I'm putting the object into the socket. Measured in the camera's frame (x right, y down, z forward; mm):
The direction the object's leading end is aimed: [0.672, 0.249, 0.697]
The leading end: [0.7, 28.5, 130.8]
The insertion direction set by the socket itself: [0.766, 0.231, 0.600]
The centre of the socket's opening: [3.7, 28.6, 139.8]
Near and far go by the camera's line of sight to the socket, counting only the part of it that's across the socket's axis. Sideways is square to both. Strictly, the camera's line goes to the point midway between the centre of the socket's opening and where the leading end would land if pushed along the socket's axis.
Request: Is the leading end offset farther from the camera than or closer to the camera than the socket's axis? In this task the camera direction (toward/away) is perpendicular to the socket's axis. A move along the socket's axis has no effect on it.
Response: closer

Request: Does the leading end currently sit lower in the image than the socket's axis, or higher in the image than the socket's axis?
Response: lower

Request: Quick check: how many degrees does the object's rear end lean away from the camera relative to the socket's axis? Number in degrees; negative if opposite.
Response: -8
